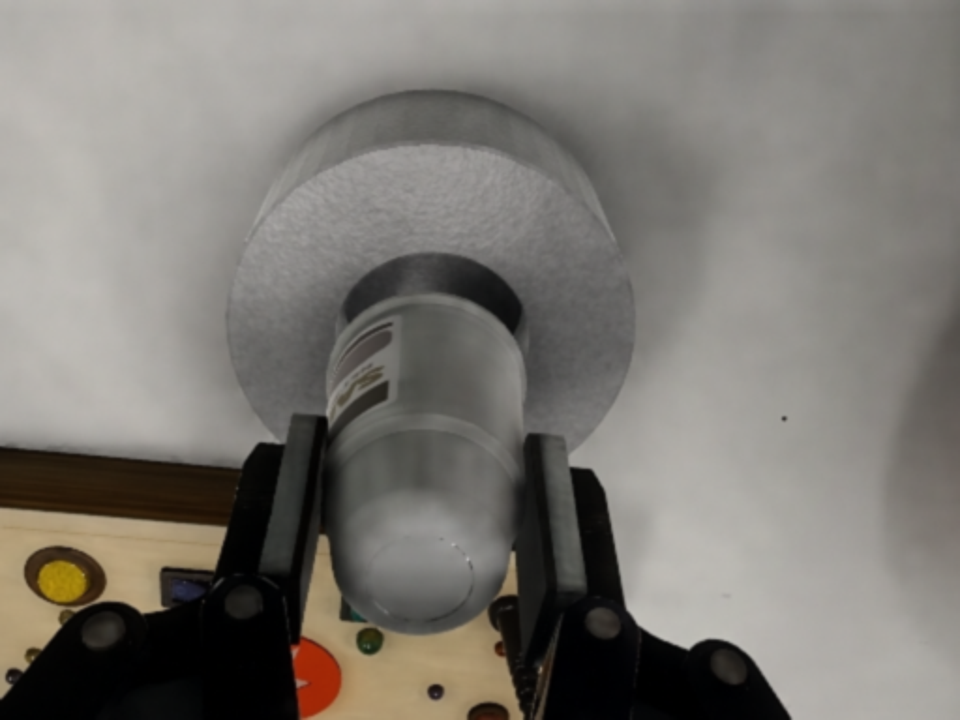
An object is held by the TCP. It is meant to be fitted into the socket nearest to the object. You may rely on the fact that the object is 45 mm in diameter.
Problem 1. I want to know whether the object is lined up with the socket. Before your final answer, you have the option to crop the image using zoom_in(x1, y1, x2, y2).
zoom_in(260, 150, 830, 720)
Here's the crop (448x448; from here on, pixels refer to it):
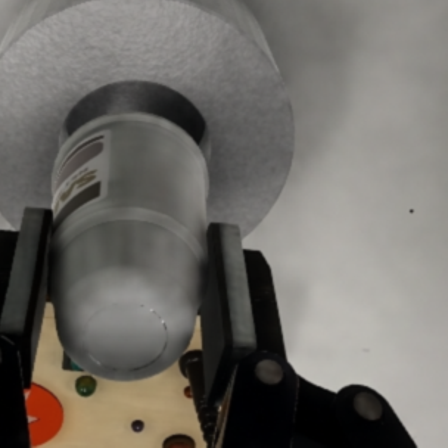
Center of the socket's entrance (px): (135, 150)
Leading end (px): (130, 183)
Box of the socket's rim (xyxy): [58, 80, 210, 213]
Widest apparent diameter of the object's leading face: 156 px
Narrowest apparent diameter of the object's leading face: 138 px
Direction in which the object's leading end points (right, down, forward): [-0.05, -0.42, 0.90]
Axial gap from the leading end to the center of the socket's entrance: 16.0 mm
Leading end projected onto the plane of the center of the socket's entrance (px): (131, 156)
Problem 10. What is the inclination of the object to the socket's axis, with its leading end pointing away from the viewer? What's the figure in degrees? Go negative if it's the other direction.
5
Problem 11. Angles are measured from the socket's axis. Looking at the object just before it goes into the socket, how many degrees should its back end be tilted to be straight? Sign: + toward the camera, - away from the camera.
-5°
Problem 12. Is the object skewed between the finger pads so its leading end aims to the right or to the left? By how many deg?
Right, 1°
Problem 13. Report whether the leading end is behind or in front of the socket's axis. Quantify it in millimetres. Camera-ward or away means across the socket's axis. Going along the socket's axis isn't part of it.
Behind, 2.1 mm
